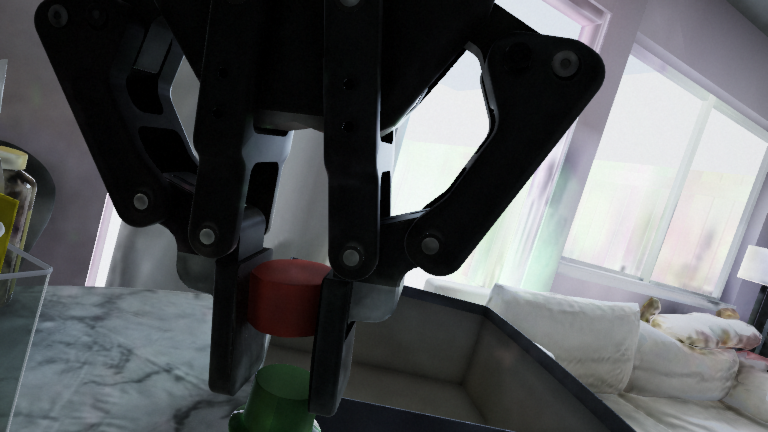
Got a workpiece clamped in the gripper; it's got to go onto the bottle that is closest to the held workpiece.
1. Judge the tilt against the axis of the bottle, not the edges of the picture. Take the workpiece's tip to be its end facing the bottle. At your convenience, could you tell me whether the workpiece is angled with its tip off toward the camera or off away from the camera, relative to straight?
Away

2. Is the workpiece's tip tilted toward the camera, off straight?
No.

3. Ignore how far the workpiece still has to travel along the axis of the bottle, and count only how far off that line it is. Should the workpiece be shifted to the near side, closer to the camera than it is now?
No

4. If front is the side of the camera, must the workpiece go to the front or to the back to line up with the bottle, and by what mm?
To the back, 5.7 mm.

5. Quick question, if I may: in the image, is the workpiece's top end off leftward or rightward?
It is off 10.5° leftward.

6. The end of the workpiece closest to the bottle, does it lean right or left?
It leans right.

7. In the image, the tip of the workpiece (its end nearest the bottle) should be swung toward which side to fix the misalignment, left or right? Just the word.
left

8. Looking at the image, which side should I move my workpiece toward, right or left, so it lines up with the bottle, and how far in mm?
Right, 4.5 mm

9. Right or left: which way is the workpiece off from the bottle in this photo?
It's off to the left.
